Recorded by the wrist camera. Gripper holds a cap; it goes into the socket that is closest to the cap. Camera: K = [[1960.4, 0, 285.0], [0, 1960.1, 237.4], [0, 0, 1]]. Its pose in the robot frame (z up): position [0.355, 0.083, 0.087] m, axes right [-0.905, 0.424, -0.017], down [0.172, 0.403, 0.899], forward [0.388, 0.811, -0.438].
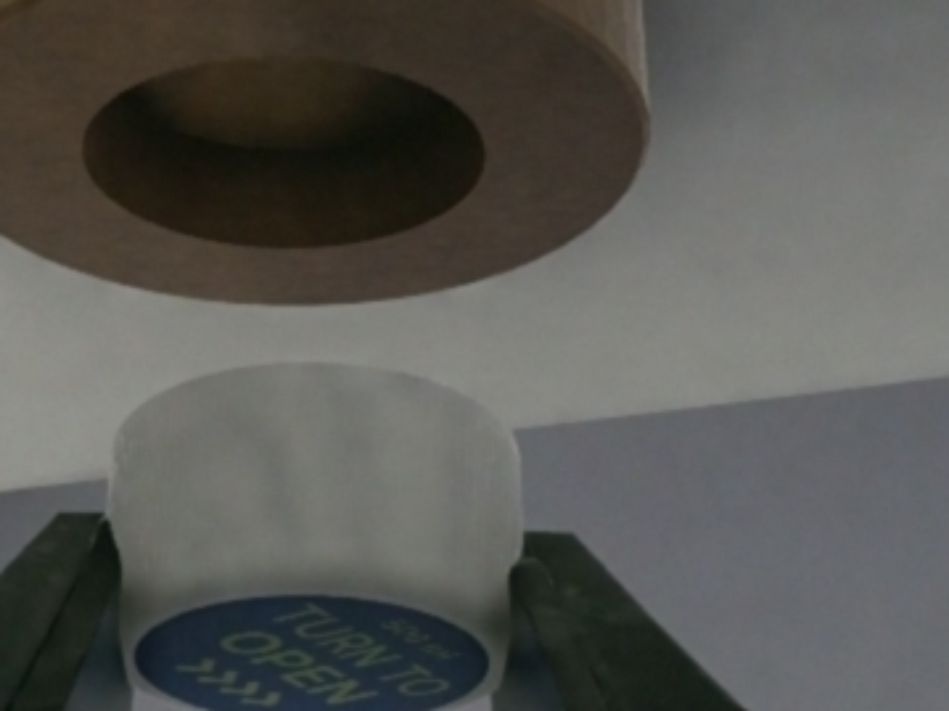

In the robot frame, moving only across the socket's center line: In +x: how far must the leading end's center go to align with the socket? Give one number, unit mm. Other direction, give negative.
+0.6
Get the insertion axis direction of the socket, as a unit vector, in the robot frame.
[0.00, 0.00, -1.00]
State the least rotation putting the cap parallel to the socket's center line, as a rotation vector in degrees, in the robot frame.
[-7, 3, 0]
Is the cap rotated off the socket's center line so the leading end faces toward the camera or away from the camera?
Away
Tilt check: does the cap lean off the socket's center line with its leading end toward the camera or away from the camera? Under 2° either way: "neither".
Away
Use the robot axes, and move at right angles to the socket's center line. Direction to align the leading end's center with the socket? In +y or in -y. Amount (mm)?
-y, 5.1 mm
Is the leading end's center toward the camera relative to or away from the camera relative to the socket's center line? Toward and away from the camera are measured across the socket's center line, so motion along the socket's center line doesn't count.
Away
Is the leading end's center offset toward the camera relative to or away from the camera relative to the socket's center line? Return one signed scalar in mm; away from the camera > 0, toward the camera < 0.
+4.3
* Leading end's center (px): [315, 460]
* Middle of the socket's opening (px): [283, 161]
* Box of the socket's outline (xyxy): [82, 57, 485, 247]
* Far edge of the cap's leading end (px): [312, 544]
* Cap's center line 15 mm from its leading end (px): [311, 652]
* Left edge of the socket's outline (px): [82, 158]
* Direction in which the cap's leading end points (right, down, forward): [0.02, -0.84, 0.55]
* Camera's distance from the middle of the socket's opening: 15.2 cm
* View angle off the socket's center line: 62°
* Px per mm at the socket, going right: 12.9
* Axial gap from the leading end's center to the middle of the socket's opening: 22.8 mm
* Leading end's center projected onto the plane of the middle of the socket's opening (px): [318, 187]
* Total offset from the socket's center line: 5.1 mm
